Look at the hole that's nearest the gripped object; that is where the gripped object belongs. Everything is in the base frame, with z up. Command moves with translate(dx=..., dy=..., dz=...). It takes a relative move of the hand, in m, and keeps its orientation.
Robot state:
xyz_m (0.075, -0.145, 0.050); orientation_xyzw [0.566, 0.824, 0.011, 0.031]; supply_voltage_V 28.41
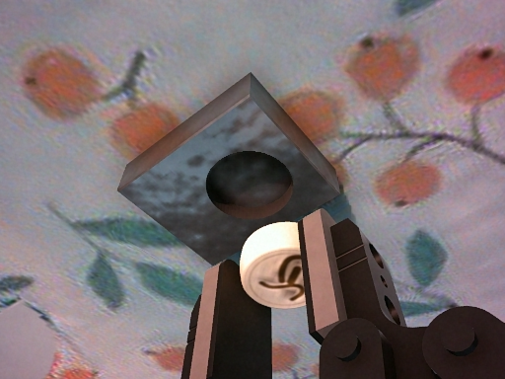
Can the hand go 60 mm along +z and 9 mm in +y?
translate(dx=0.000, dy=0.009, dz=0.060)
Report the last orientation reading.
[0.566, 0.824, 0.011, 0.031]
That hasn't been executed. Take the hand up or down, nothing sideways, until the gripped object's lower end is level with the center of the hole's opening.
translate(dx=0.000, dy=0.000, dz=-0.025)
